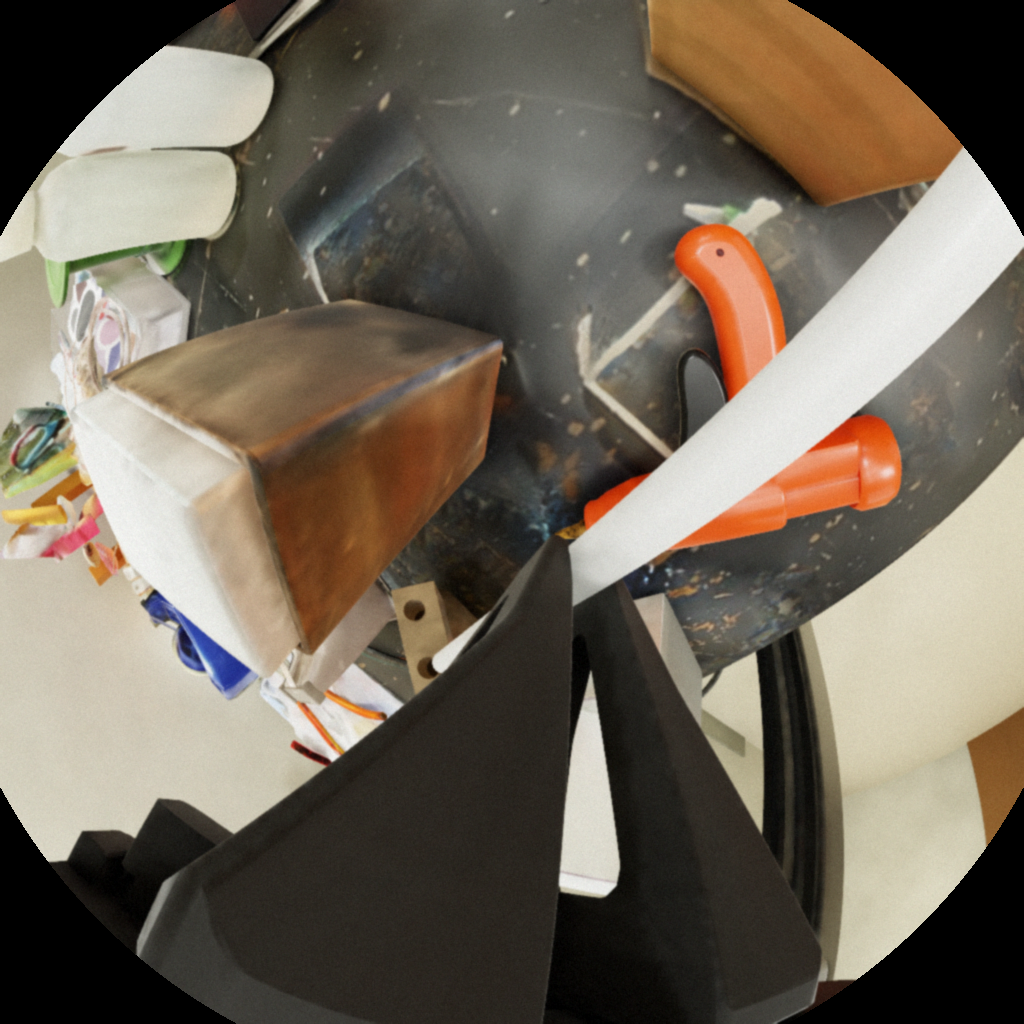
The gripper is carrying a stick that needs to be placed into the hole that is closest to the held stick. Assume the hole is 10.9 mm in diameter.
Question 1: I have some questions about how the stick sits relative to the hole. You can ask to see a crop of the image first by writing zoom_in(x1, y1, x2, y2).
zoom_in(390, 610, 490, 710)
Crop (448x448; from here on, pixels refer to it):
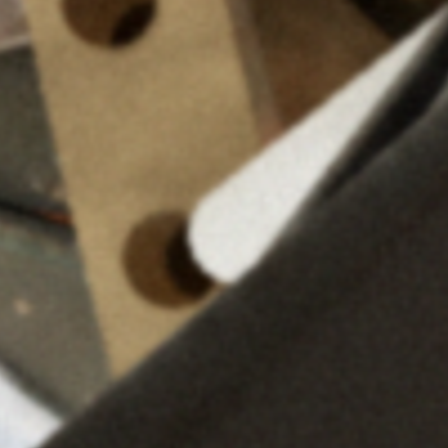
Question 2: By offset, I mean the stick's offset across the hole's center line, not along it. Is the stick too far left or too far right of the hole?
right
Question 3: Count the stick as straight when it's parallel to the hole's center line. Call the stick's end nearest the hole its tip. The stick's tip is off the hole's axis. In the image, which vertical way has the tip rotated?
Down
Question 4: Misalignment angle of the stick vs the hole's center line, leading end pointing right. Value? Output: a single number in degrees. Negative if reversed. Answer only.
-17
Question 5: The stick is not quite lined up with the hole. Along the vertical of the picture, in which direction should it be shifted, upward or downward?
Downward
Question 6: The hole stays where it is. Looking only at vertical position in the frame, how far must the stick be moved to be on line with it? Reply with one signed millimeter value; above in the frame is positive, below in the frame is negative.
-3 mm
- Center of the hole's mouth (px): (171, 259)
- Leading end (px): (236, 236)
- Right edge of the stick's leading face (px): (285, 240)
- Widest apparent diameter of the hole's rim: 102 px
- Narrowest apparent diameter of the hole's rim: 96 px
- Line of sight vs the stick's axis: 15°
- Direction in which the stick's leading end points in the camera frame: [-0.37, 0.47, 0.80]
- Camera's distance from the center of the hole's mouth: 20.1 cm
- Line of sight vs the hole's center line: 7°
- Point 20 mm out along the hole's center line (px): (147, 259)
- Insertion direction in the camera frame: [-0.09, 0.38, 0.92]
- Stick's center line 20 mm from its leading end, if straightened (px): (218, 234)
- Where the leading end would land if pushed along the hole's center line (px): (244, 237)
